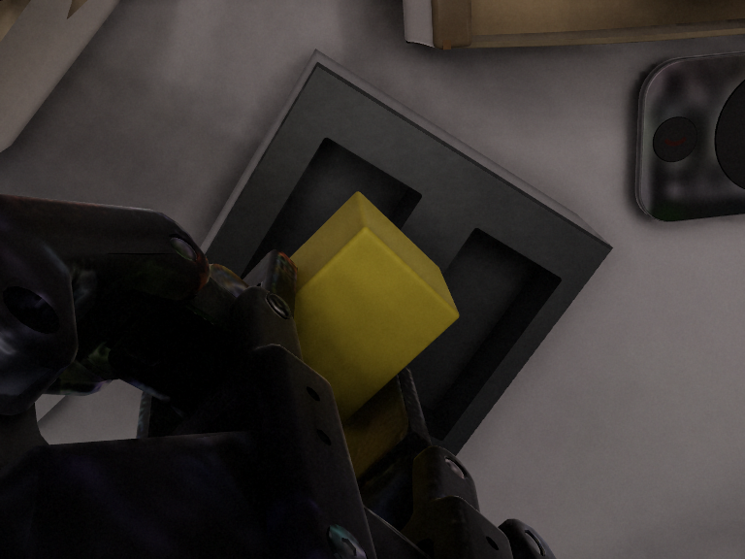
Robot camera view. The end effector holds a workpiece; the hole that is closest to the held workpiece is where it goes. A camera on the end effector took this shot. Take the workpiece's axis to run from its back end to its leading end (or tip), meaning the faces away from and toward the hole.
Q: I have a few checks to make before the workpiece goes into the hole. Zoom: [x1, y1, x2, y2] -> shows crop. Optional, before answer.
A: [80, 80, 490, 490]
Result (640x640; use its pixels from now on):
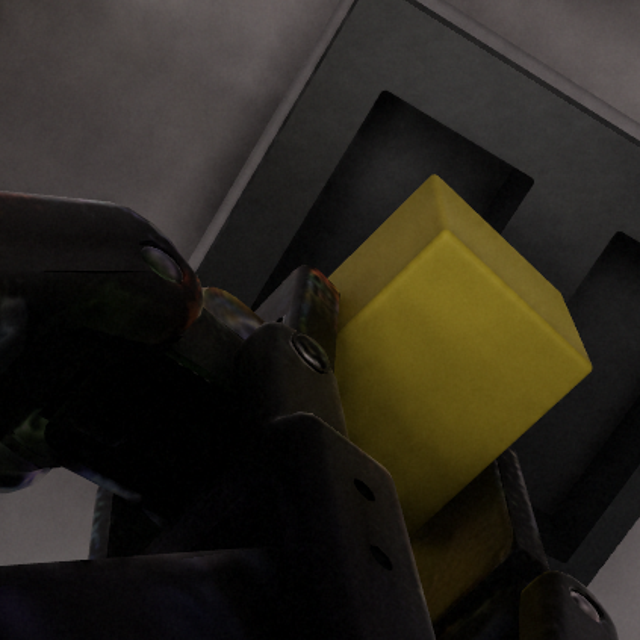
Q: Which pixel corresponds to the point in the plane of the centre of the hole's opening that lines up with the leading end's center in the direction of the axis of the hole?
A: (364, 313)
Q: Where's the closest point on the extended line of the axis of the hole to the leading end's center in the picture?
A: (369, 329)
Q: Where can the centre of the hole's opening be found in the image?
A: (367, 283)
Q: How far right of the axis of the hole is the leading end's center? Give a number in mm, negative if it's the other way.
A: -1
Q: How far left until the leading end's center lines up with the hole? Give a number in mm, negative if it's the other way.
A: -1
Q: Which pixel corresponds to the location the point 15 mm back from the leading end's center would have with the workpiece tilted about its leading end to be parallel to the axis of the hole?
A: (367, 405)
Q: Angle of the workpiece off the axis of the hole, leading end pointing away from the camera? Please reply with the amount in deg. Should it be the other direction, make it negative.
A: 0.8
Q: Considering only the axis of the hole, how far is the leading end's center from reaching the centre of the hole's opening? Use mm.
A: 21 mm
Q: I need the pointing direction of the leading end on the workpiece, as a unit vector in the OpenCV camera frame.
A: [-0.07, -0.36, 0.93]
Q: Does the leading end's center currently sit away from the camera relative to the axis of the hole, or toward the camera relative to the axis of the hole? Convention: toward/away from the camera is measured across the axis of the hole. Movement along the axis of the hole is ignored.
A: away
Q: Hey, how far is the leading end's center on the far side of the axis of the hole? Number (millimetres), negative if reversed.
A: 6
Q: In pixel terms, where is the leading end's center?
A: (366, 362)
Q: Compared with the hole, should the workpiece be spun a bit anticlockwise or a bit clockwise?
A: anticlockwise
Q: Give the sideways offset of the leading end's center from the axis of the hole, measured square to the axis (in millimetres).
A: 6 mm
